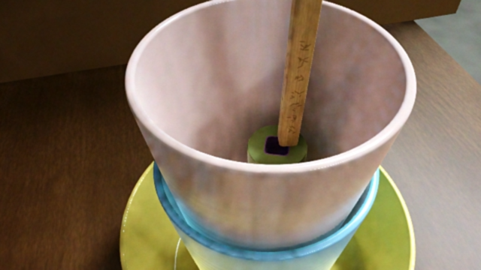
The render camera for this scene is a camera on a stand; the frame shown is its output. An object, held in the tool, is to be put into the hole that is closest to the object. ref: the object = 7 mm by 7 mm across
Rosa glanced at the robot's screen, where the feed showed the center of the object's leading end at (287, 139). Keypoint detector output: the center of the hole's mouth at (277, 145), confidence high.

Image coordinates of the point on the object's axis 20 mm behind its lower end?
(292, 102)

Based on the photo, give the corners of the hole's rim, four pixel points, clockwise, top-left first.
(267, 136), (289, 138), (287, 155), (264, 153)

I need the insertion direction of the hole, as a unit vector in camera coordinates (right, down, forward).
[0.03, 0.68, 0.73]

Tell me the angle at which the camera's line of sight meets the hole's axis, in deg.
42

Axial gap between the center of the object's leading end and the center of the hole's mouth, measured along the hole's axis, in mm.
1.4 mm

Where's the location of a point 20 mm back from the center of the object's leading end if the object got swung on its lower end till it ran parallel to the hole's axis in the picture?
(290, 99)

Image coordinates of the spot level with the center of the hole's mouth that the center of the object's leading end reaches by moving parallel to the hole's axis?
(287, 142)

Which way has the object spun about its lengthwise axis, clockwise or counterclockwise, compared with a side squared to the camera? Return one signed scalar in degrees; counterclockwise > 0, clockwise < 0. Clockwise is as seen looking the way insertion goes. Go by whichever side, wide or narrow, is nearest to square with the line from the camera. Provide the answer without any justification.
14

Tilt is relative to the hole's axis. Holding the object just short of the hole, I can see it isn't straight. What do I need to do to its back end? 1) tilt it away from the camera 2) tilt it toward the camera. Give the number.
1

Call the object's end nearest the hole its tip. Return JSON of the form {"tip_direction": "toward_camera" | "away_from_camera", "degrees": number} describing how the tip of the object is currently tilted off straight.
{"tip_direction": "away_from_camera", "degrees": 3}

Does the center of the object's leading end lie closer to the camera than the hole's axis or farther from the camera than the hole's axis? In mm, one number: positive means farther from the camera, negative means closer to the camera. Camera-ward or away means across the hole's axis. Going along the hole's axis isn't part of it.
2.1

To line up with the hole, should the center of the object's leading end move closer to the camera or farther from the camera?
closer

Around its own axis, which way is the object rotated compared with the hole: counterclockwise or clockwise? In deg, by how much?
14° counterclockwise

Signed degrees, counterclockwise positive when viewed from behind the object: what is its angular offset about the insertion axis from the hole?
+14
